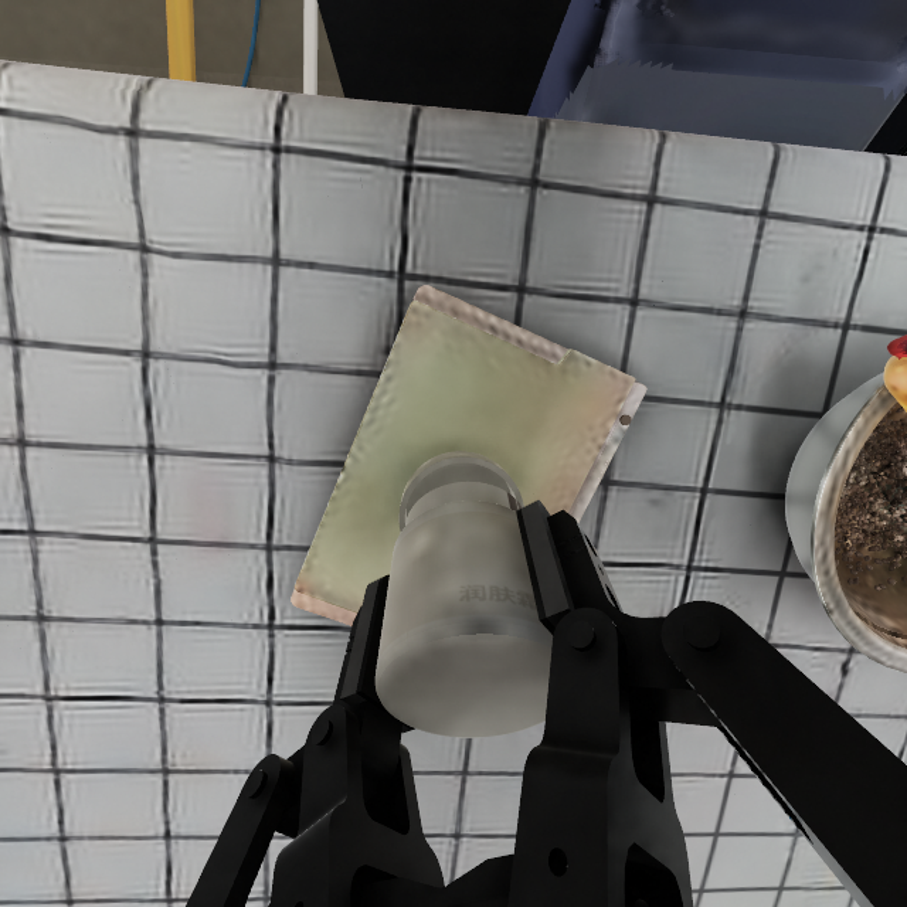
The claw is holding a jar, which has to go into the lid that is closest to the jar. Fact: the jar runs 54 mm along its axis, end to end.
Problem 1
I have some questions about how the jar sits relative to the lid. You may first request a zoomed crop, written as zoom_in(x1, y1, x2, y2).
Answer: zoom_in(240, 420, 580, 760)
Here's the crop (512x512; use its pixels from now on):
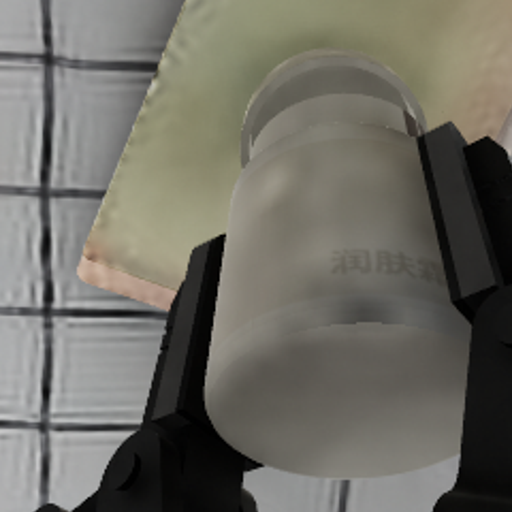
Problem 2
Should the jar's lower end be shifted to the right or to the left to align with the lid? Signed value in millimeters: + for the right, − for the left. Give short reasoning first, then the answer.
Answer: Leading end at (341, 166), lid at (335, 149)
Gap along the axis ≈ 10.8 mm
Pushed straight in, it lands at (337, 150)
Its miss has a component of 1.4 px to the right
Scale that way ≈ 4.07 px/mm
Offset = 1.4 / 4.07 = 0.3 mm
So: -0.3
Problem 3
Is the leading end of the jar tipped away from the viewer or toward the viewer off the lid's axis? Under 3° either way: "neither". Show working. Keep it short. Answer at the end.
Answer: If it were straight, the jar would be seen about 22° from end-on
It's seen about 44° from end-on
Its tail end leans 44 - 22 = 22° away from the viewer, so its leading end points toward the viewer
So: Toward
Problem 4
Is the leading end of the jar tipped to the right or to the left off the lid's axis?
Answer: Right
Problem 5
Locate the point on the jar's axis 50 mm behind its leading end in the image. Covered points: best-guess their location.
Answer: (356, 389)
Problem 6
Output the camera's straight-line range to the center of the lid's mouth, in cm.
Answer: 15.0 cm
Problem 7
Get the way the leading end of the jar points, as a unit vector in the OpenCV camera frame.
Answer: [-0.02, -0.54, 0.84]
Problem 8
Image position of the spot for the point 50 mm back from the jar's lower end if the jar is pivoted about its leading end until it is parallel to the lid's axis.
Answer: (375, 293)
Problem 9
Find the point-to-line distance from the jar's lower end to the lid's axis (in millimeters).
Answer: 0.4 mm
